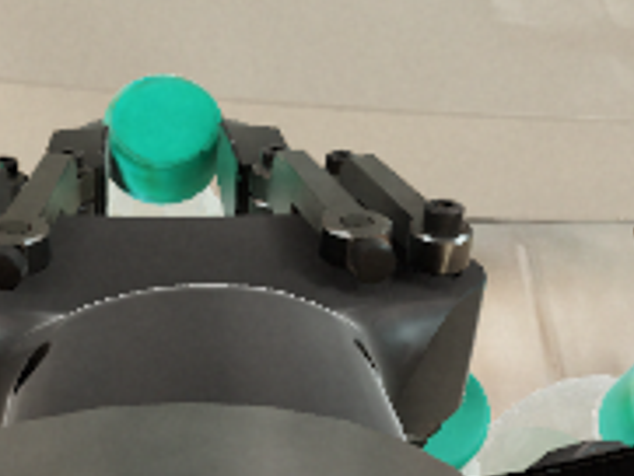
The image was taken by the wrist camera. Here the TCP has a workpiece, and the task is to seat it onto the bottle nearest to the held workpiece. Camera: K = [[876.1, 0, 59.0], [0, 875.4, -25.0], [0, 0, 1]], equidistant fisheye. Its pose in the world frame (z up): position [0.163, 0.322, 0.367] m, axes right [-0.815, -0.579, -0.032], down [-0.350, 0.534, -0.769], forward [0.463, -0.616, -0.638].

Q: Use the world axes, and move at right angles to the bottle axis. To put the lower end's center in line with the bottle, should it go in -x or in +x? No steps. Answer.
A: -x
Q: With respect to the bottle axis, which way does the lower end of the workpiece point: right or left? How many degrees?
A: right, 1°
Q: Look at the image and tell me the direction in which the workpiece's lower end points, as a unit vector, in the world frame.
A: [0.03, -0.09, -1.00]
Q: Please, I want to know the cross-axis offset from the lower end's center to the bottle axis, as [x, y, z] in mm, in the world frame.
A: [-1.6, 2.0, 0.0]
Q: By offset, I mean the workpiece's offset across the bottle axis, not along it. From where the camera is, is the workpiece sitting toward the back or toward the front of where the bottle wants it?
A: back
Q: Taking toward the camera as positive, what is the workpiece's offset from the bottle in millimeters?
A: -2.5 mm
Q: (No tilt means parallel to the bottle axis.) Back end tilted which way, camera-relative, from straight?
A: Toward the camera.
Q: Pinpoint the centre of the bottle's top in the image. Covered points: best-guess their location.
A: [162, 169]
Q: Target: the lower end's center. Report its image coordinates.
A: [161, 156]
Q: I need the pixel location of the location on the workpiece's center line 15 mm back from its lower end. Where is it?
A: [163, 124]
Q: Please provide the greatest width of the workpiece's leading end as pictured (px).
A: 115 px
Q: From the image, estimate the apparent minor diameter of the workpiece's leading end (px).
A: 95 px
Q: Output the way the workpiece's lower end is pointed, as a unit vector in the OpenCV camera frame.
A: [0.06, 0.71, 0.70]
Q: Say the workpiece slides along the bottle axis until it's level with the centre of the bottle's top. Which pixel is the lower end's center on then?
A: [161, 162]
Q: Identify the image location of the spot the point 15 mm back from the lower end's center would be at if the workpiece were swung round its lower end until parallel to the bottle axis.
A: [165, 119]
